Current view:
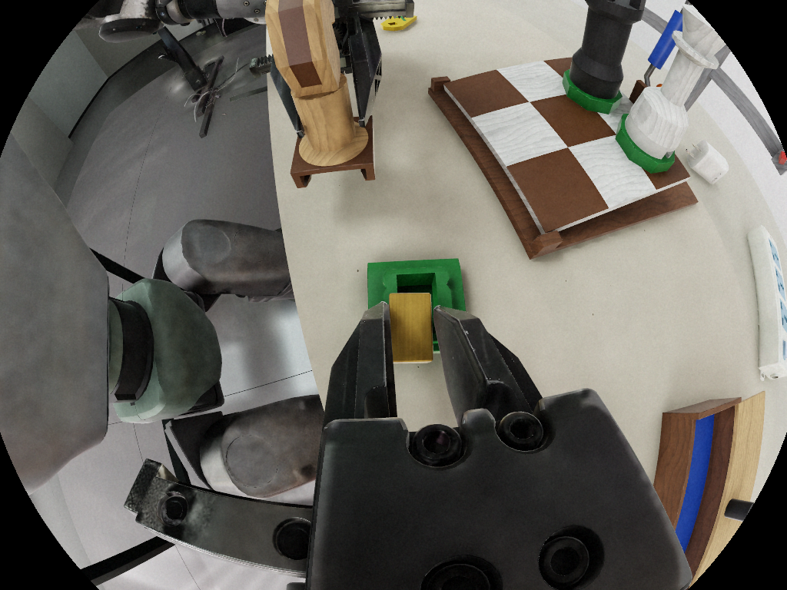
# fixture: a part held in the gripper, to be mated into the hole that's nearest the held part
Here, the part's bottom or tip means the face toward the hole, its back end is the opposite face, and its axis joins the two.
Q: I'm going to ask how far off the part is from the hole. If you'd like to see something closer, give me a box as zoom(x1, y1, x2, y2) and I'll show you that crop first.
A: zoom(310, 250, 510, 450)
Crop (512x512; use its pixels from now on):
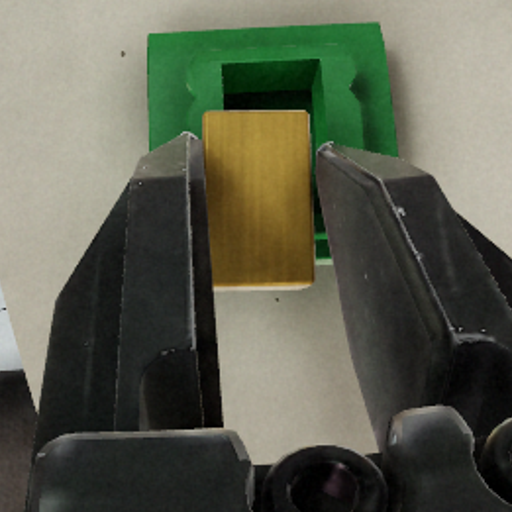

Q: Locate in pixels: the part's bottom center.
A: [253, 210]

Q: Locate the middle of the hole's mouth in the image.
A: [276, 136]

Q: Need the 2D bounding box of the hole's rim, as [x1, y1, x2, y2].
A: [220, 57, 335, 220]

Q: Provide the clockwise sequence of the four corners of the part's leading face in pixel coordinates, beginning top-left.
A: [203, 133], [299, 132], [304, 289], [204, 291]

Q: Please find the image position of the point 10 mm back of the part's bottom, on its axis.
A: [256, 200]

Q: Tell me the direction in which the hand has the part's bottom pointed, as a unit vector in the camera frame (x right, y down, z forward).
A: [0.00, 0.27, 0.96]

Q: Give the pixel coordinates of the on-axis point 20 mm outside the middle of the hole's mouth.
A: [283, 100]

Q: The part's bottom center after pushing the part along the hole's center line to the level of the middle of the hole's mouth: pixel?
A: [253, 212]

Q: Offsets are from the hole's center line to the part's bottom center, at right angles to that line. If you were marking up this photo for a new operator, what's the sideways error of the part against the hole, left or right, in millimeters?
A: Left, 4.2 mm

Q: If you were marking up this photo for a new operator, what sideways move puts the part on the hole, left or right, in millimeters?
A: Right, 4.2 mm

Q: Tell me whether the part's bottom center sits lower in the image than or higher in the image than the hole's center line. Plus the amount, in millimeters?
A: lower, 12.9 mm

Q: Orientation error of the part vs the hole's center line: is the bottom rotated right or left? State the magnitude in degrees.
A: left, 2°

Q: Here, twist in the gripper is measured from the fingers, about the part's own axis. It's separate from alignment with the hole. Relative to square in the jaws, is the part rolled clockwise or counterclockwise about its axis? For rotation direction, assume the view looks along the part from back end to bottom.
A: clockwise
